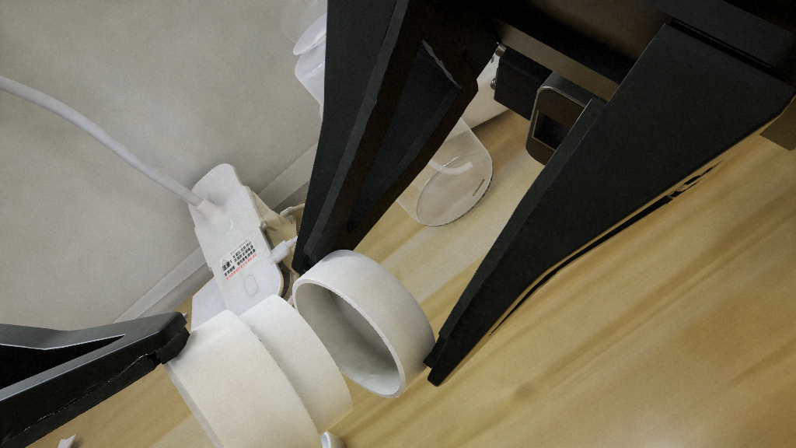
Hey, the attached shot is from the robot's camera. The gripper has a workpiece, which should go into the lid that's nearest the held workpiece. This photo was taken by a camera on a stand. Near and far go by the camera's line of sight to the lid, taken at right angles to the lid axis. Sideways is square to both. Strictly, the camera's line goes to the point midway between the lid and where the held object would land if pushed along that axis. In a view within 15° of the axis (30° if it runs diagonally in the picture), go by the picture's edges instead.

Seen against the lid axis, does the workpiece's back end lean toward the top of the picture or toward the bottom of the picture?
Up

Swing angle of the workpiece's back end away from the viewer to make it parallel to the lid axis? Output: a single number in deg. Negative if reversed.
-6

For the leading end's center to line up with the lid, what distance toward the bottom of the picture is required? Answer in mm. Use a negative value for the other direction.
+3

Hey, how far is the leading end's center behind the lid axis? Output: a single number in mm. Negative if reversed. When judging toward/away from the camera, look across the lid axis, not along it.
-3
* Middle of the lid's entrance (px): (345, 340)
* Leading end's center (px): (309, 353)
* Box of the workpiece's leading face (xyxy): [269, 294, 352, 412]
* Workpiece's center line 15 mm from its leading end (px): (246, 398)
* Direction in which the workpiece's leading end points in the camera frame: [0.75, -0.49, 0.43]
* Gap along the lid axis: 9 mm
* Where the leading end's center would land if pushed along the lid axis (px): (339, 326)
